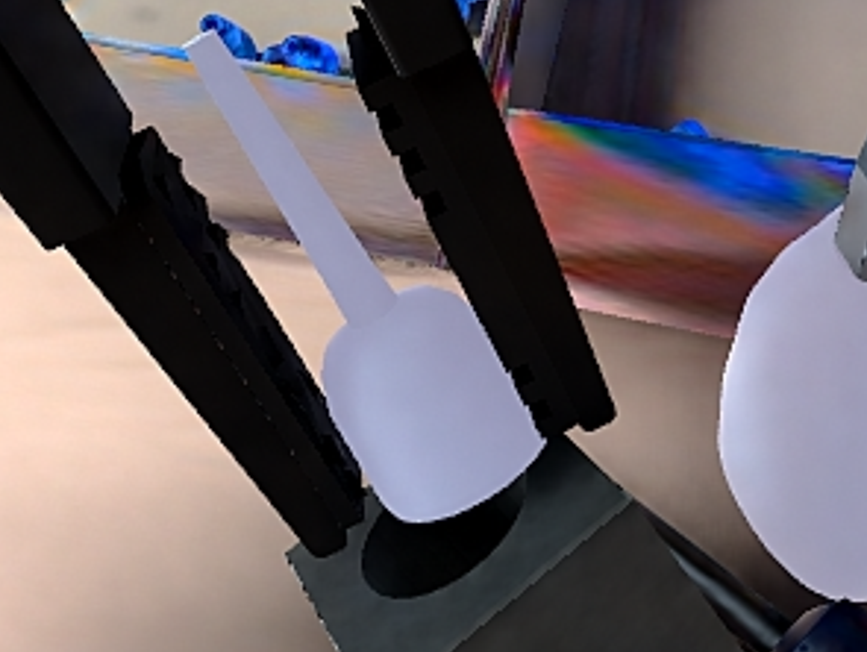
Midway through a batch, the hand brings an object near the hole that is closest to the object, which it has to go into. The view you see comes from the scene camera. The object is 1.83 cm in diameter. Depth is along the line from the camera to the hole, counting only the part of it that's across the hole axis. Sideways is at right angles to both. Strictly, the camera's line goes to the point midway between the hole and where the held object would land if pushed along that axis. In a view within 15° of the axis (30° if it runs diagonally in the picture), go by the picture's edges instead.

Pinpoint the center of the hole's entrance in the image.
[442, 520]

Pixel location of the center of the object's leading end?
[469, 462]

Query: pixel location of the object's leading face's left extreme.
[390, 515]

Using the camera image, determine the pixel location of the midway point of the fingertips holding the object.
[453, 441]

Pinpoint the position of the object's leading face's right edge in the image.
[548, 409]

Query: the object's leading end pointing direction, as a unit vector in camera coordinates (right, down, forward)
[0.44, 0.75, 0.50]

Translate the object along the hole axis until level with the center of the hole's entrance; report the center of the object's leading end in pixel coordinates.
[483, 479]

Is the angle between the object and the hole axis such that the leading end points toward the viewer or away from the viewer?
toward

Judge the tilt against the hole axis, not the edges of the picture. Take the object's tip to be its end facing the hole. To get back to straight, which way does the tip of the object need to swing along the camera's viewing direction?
Away from the camera

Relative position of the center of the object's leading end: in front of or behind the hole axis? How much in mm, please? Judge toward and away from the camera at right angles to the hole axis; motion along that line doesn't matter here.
1.1 mm behind

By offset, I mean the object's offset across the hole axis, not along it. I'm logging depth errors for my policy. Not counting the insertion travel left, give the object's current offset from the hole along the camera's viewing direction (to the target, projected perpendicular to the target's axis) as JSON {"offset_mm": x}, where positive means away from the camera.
{"offset_mm": 1.1}

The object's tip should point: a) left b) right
b

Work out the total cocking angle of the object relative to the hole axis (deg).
9.5
